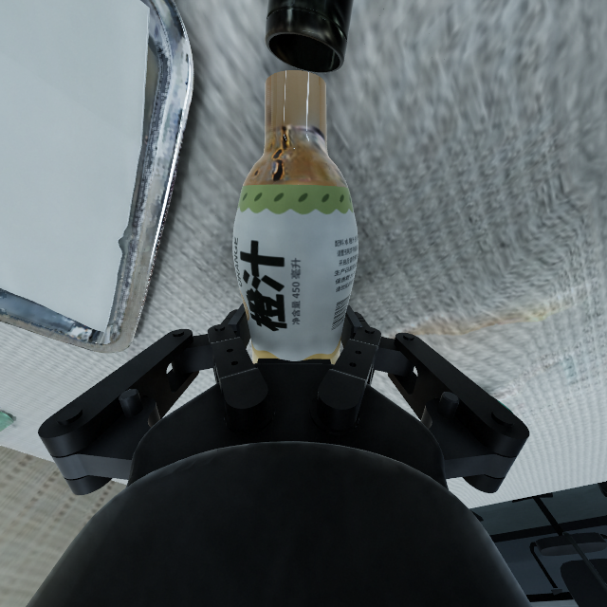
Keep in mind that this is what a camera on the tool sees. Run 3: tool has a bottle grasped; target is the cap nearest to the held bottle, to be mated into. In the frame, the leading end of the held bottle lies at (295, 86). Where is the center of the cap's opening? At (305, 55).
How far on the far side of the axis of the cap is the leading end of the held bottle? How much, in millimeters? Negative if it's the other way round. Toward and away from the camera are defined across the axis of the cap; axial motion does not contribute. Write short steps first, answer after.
Leading end at (295, 86), cap at (305, 55)
Gap along the axis ≈ 8.9 mm
Pushed straight in, it lands at (299, 56)
Its miss has a component of 3.0 px to the far side
Scale that way ≈ 1.11 px/mm
Offset = 3.0 / 1.11 = 2.7 mm
Final answer: 2.7
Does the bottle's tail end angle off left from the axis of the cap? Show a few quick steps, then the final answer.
Leading end at (295, 86)
50 mm back along its center line: (296, 213)
If it were straight, that would be at (282, 210)
The difference has a component of 13.9 px right
At about 1.85 px/mm, that's 13.9 / 1.85 = 7.5 mm
Its tail end leans asin(7.5 / 50) = 9° that way, so its leading end points left
Final answer: No
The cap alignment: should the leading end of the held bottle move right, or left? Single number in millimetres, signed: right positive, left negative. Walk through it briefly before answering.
Leading end at (295, 86), cap at (305, 55)
Gap along the axis ≈ 8.9 mm
Pushed straight in, it lands at (299, 56)
Its miss has a component of 5.9 px left
Scale that way ≈ 2.54 px/mm
Offset = 5.9 / 2.54 = 2.3 mm
Final answer: 2.3
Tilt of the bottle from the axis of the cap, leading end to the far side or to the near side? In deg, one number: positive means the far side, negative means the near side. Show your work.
If it were straight, the bottle would be seen about 77° from end-on
It's seen about 71° from end-on
Its tail end leans 77 - 71 = 6° to the near side, so its leading end points to the far side
Final answer: 6
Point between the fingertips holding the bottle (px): (296, 316)
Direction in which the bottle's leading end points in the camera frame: [0.01, -0.90, -0.44]
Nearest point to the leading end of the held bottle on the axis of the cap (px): (301, 86)
